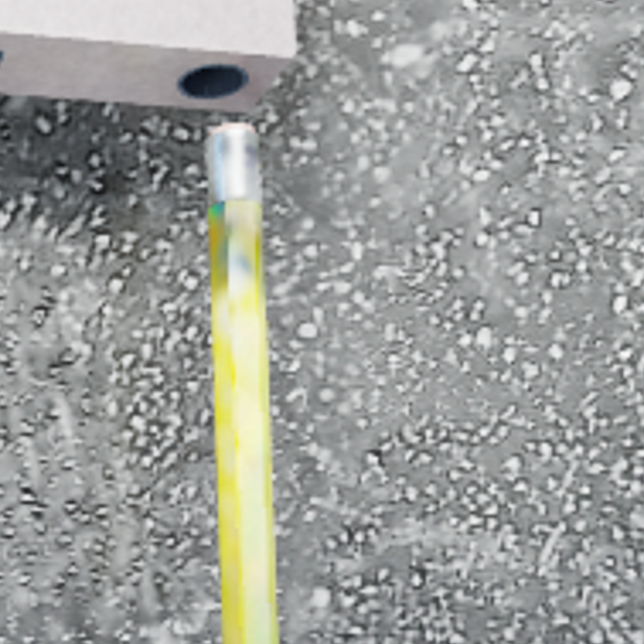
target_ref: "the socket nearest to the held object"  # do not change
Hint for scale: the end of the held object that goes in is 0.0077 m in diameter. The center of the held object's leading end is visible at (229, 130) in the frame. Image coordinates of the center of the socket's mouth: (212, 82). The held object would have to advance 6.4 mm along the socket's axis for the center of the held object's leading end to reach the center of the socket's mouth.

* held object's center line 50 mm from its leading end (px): (241, 477)
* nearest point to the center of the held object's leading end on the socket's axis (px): (214, 126)
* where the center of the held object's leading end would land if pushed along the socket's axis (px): (227, 87)
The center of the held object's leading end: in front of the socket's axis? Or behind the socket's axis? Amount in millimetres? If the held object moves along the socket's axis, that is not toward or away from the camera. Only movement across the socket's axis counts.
behind, 2.0 mm
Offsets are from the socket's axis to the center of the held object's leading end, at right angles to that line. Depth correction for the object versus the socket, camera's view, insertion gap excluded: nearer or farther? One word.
nearer
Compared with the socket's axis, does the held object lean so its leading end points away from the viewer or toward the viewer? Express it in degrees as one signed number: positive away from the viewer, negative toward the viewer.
-1
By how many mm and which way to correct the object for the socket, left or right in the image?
2.1 mm left
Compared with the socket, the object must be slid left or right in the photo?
Left
